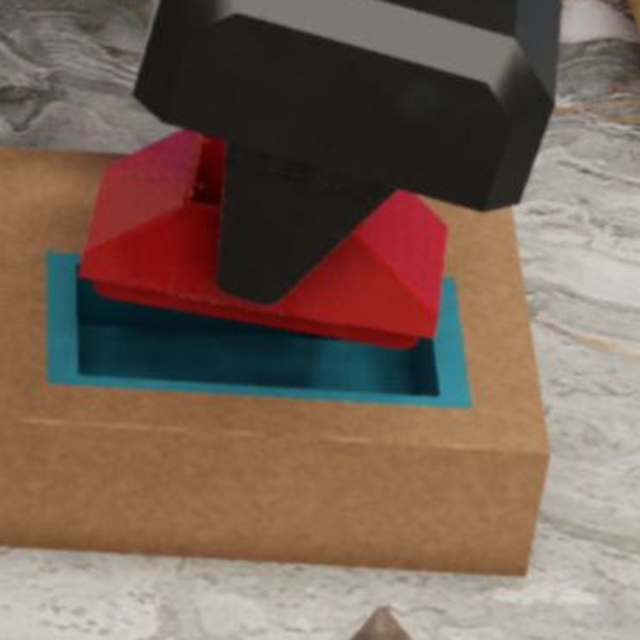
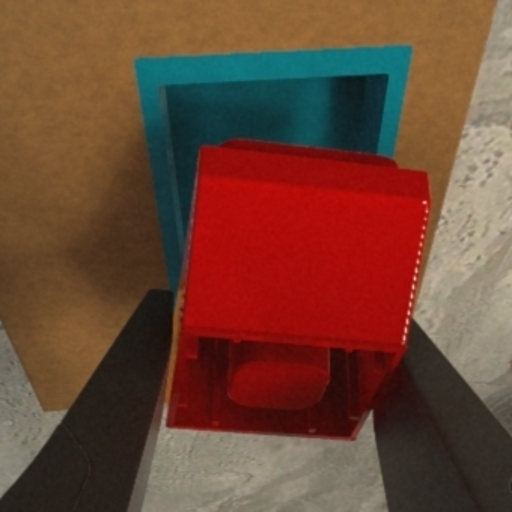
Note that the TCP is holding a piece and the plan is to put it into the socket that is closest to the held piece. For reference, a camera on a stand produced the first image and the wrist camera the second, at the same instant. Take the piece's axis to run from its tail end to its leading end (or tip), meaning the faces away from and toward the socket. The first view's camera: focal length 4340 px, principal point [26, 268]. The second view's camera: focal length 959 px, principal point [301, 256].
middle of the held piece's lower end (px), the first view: [259, 287]
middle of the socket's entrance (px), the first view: [255, 328]
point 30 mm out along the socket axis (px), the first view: [274, 196]
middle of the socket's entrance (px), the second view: [272, 212]
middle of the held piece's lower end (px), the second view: [278, 260]
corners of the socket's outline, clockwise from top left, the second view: [157, 85], [389, 73], [353, 301], [188, 312]
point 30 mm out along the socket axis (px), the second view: [289, 370]
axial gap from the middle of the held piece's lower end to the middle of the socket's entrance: 9.7 mm
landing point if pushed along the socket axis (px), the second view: [273, 213]
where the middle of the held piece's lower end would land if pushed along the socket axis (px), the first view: [253, 329]

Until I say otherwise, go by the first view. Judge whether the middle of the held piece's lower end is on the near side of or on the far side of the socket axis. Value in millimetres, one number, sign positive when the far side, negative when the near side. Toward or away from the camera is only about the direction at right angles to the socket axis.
-0.2

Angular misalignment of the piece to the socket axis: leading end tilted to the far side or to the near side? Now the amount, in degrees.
near side, 5 degrees

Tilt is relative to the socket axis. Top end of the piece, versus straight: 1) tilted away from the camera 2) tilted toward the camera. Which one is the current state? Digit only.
1

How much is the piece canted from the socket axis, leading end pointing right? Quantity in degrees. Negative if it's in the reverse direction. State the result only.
-1

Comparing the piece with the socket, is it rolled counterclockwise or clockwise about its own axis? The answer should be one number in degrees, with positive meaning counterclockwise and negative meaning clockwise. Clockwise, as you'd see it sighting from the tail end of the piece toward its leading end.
-9
